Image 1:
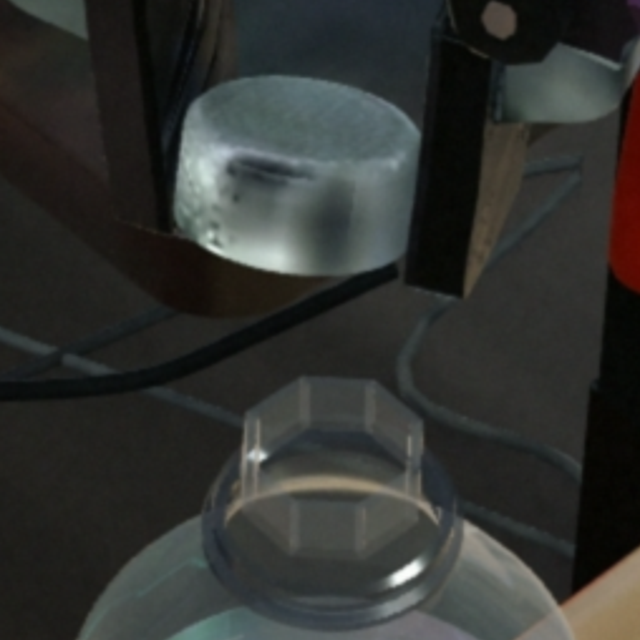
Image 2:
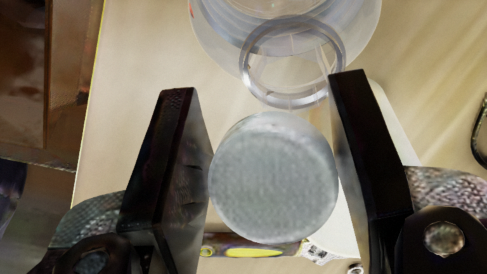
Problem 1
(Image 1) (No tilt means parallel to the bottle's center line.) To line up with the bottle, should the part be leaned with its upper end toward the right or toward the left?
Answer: Its upper end should be leaned toward the left.

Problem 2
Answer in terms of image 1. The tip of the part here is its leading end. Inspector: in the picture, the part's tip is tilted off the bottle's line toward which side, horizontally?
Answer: Left

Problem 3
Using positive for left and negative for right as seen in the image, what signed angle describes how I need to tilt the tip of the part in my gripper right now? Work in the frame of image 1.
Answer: -7°

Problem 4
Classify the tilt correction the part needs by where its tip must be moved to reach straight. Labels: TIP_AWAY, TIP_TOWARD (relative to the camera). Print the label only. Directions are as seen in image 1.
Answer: TIP_AWAY

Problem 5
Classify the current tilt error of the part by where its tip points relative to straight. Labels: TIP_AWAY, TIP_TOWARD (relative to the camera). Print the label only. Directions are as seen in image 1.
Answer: TIP_TOWARD

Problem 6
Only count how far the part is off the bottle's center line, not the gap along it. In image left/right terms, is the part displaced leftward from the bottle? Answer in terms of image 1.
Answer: Yes

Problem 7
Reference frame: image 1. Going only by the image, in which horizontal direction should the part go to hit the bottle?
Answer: Rightward

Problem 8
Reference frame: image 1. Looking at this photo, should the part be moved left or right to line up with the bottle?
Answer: It should be moved right.

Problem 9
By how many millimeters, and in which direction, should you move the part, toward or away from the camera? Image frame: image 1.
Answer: 4 mm toward the camera
